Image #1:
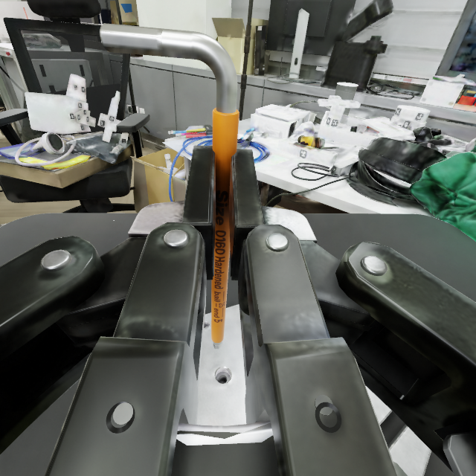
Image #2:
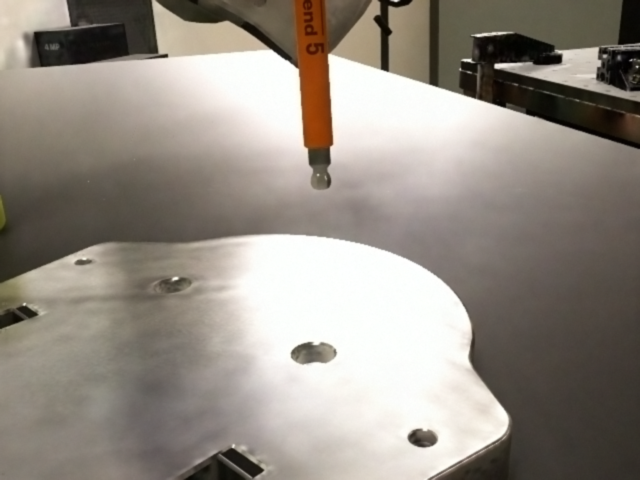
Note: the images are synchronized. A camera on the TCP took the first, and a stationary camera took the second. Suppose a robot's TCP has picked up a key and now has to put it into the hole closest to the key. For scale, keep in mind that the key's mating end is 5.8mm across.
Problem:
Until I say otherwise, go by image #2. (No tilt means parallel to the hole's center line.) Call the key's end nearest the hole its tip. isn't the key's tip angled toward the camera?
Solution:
yes
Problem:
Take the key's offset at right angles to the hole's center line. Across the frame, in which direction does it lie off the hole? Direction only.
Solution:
right
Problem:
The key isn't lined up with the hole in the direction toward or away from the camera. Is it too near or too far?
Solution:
Too far
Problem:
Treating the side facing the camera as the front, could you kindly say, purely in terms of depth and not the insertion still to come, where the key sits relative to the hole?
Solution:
Behind it
